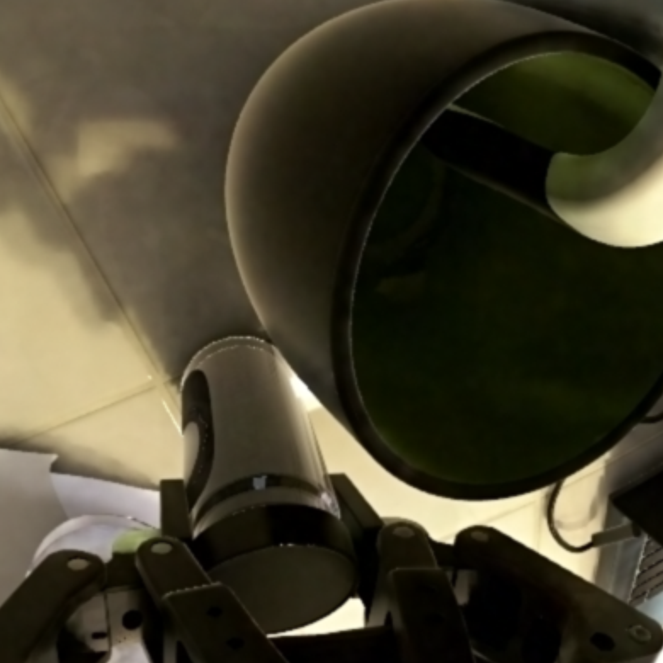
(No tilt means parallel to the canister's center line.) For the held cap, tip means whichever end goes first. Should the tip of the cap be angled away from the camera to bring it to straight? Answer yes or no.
yes
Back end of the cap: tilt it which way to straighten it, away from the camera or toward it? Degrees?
Toward the camera, 5°
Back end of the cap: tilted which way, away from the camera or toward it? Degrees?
Away from the camera, 5°
